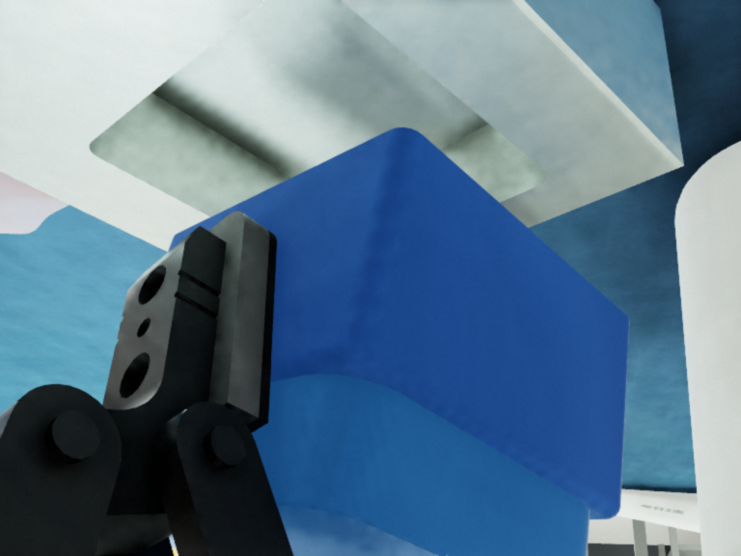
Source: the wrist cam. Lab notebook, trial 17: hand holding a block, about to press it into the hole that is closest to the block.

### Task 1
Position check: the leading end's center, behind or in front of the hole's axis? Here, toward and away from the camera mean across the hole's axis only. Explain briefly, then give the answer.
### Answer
Leading end at (395, 278), hole at (317, 163)
Gap along the axis ≈ 21.7 mm
Pushed straight in, it lands at (401, 186)
Its miss has a component of 14.5 px away from the viewer
Scale that way ≈ 2.93 px/mm
Offset = 14.5 / 2.93 = 4.9 mm
=> behind
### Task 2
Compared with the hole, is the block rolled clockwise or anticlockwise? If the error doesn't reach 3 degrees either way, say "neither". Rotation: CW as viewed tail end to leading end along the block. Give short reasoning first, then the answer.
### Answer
Across its leading end, its midline runs from (267, 187) to (496, 350)
Matched to the hole, that would run from (268, 187) to (496, 350)
So it's rolled about 0°
=> neither
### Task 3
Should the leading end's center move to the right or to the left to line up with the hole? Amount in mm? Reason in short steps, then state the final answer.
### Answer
Leading end at (395, 278), hole at (317, 163)
Gap along the axis ≈ 21.7 mm
Pushed straight in, it lands at (401, 186)
Its miss has a component of 85.4 px to the right
Scale that way ≈ 4.94 px/mm
Offset = 85.4 / 4.94 = 17.3 mm
=> 17.3 mm left
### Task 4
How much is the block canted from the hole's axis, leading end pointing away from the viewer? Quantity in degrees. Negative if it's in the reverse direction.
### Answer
0
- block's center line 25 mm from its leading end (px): (369, 398)
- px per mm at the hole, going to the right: 5.0
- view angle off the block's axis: 61 degrees
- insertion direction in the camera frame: [0.07, -0.87, 0.48]
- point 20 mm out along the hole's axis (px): (306, 249)
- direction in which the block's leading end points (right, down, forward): [0.20, -0.85, 0.49]
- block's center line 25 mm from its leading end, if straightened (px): (388, 401)
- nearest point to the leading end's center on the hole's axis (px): (305, 257)
